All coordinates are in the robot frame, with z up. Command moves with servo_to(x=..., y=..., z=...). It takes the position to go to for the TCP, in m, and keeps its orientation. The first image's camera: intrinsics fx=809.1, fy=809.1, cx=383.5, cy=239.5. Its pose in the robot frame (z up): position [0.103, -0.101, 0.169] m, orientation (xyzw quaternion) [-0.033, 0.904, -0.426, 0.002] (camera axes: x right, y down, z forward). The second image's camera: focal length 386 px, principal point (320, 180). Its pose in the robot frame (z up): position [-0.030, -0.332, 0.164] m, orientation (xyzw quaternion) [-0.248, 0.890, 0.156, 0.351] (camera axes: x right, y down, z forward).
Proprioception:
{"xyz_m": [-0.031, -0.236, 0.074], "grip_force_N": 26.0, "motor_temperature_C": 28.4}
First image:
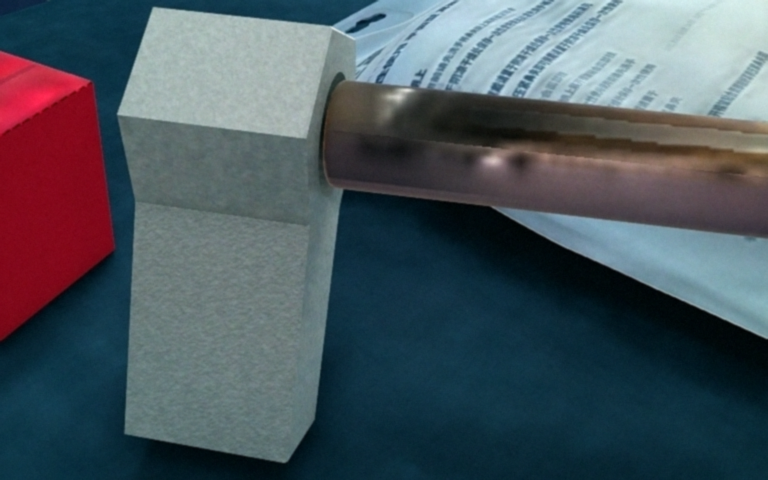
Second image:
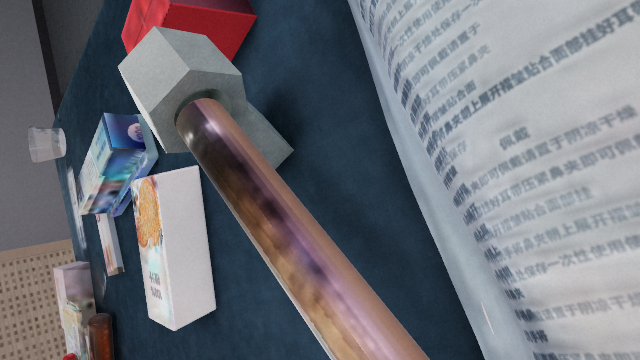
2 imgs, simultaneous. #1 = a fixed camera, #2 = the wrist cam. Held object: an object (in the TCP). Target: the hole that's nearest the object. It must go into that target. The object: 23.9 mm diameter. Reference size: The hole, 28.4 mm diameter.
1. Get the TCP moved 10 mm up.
servo_to(x=-0.031, y=-0.236, z=0.084)
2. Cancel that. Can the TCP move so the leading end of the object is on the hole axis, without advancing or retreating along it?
servo_to(x=-0.031, y=-0.238, z=0.072)
